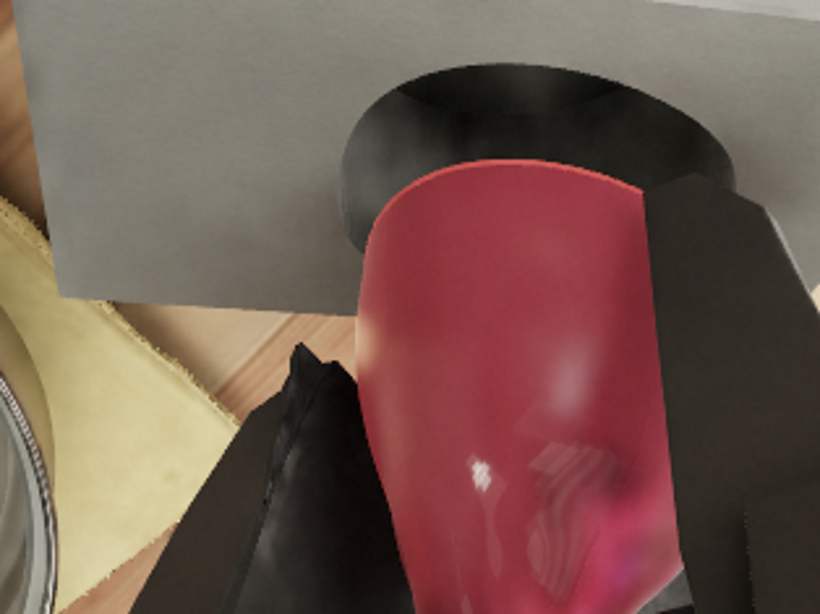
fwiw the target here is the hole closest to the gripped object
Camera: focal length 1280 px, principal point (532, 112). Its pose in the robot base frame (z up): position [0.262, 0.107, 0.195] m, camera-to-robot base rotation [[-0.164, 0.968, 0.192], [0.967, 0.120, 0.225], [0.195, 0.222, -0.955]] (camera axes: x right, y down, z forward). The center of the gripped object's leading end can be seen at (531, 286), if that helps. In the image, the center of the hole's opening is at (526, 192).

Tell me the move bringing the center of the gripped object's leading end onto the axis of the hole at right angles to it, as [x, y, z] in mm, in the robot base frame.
[-7.4, -2.8, 6.5]

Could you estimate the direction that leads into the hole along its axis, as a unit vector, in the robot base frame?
[-0.66, 0.00, -0.76]
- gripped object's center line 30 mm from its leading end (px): (540, 540)

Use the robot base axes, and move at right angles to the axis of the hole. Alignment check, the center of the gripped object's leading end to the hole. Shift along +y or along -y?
-y
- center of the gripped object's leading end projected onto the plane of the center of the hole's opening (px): (529, 241)

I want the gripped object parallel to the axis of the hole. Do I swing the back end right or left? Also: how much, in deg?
0°
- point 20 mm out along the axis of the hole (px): (534, 363)

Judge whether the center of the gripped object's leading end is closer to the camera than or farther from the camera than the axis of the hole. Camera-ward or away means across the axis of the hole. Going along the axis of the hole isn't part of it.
farther

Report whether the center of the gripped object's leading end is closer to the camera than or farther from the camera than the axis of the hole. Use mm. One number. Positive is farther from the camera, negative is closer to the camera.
10.2
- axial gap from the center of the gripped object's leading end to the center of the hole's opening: 5.8 mm

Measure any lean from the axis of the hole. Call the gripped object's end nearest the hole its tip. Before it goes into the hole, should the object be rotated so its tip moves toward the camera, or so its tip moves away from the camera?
It should be rotated so its tip moves toward the camera.

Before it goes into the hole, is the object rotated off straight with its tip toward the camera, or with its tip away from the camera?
It's rotated with its tip away from the camera.
